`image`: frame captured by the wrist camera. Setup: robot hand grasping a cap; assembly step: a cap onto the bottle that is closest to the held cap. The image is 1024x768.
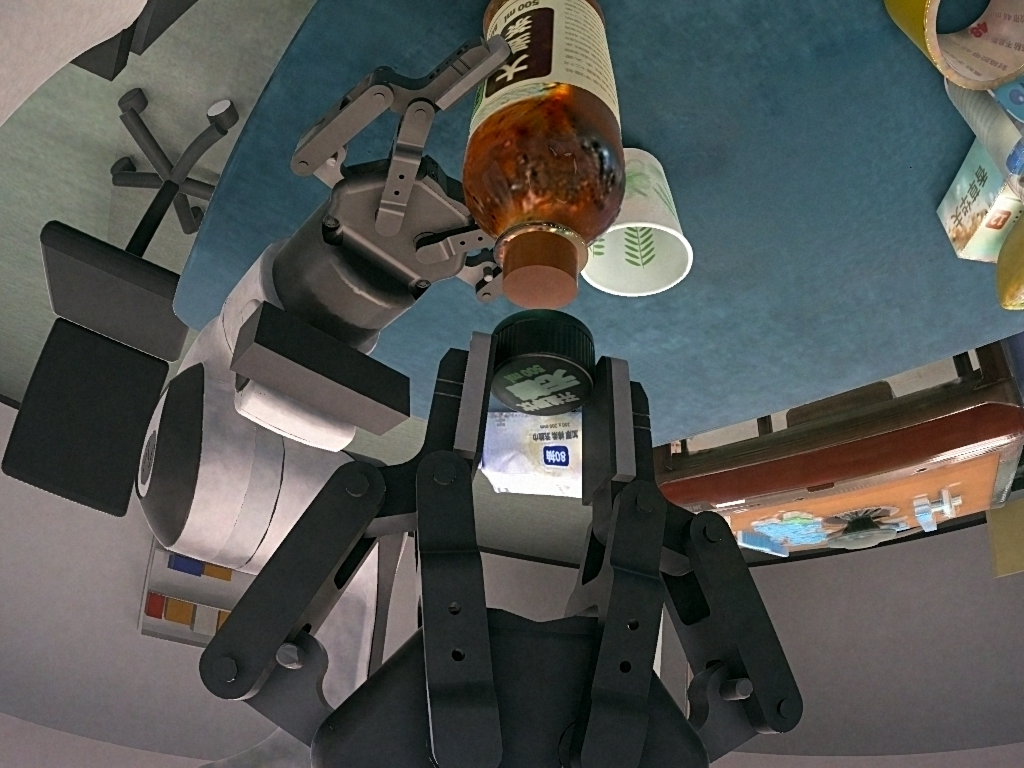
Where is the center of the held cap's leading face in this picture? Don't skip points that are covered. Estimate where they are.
(542,344)
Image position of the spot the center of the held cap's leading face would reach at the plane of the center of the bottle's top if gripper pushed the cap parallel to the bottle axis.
(546,279)
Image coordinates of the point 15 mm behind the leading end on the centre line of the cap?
(540,385)
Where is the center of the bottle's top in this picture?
(539,289)
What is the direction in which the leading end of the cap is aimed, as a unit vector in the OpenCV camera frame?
[0.07, -0.80, 0.59]
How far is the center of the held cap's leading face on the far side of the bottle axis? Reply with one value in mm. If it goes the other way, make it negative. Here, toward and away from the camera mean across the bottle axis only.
-5.7
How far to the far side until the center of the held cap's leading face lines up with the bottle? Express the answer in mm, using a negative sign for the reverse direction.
5.7
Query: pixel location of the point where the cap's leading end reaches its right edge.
(593,347)
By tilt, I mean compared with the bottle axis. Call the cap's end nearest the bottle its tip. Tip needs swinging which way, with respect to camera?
Toward the camera.
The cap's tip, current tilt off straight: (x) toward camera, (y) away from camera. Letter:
y
